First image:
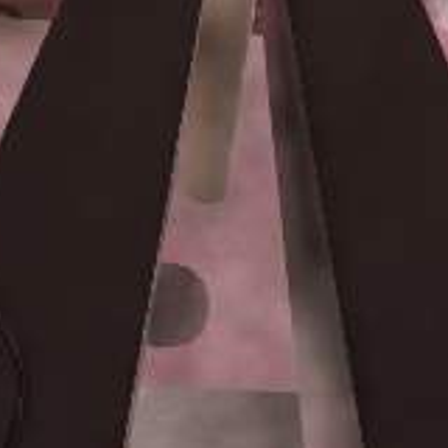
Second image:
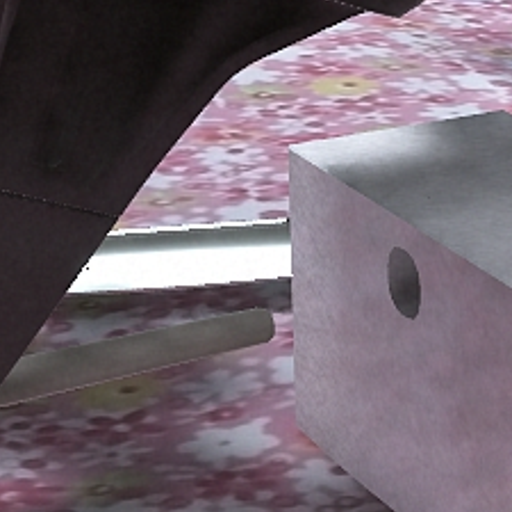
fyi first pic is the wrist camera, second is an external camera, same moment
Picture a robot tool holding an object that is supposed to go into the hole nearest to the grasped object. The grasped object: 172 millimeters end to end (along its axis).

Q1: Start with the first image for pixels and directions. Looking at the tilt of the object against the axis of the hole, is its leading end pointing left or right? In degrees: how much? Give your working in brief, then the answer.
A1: Leading end at (205, 187)
20 mm back along its center line: (217, 64)
If it were straight, that would be at (230, 66)
The difference has a component of 12.9 px left
At about 11.94 px/mm, that's 12.9 / 11.94 = 1.1 mm
Its tail end leans asin(1.1 / 20) = 3° that way, so its leading end points right
So: 3 degrees right
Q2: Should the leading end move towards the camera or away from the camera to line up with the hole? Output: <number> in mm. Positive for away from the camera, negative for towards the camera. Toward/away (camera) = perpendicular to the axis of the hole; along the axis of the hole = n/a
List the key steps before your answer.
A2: The first image: leading end at (205, 187), hole at (163, 303)
The second image: leading end at (268, 323), hole at (403, 283)
Let g be the gap along the axis, d the offset away from the first image's camera, and s the offset to the right in the first image
s ≈ 1.8 mm
In the first image it looks 11.0 mm out along the axis: 0.44 g + 0.9 d - 0.01 s = 11.0
In the second image it looks 17.9 mm out along the axis: 0.9 g + 0.23 d + 0.37 s = 17.9
Solving: g = 18.3 mm, d = 3.3 mm
So: -3.3
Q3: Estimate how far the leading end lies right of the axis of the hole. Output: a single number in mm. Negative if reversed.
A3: +1.8
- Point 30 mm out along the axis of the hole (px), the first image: (192, 146)
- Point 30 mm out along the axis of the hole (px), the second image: (189, 324)
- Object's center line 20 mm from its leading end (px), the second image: (124, 355)
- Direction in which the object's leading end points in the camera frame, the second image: [0.87, -0.20, 0.46]
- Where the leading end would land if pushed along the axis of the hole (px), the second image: (395, 298)
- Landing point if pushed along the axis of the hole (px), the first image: (187, 278)
